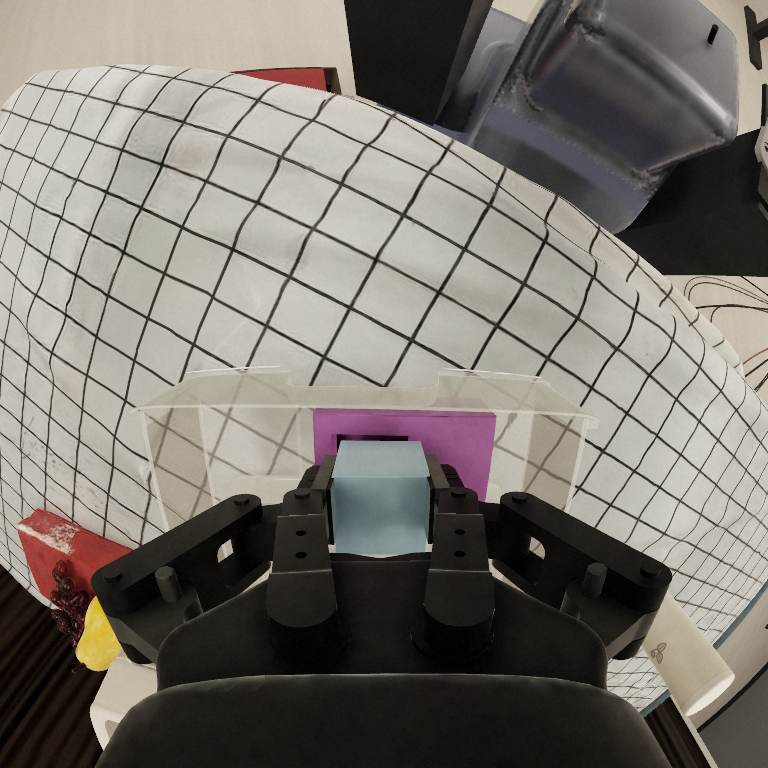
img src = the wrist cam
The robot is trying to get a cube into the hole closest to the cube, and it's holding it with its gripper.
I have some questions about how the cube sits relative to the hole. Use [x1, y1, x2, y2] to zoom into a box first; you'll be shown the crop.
[280, 410, 440, 570]
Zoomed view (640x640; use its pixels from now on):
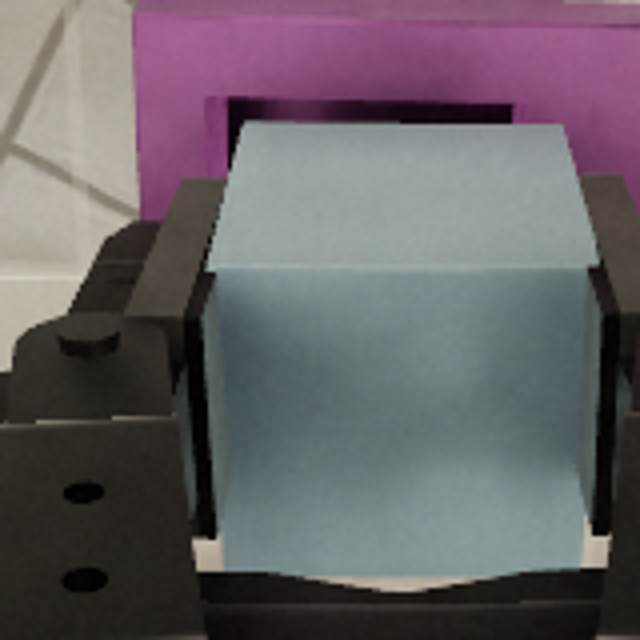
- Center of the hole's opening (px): (364, 246)
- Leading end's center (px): (401, 264)
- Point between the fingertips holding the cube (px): (402, 286)
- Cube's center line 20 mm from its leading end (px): (402, 354)
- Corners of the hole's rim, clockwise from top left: (203, 96), (530, 103), (514, 381), (212, 374)
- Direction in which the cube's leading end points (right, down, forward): [-0.01, -0.22, 0.97]
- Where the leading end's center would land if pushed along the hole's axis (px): (401, 244)
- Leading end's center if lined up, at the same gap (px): (363, 266)
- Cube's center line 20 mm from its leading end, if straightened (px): (401, 355)

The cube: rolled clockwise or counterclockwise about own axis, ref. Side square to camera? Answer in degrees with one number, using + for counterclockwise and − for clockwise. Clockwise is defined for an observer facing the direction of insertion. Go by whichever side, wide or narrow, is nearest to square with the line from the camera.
-0.9

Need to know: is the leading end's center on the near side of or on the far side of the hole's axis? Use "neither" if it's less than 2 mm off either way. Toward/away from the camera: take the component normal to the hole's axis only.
neither

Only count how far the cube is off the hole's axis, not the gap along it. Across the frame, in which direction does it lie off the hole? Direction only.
right

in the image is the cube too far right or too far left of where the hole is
too far right
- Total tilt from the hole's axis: 0.5°
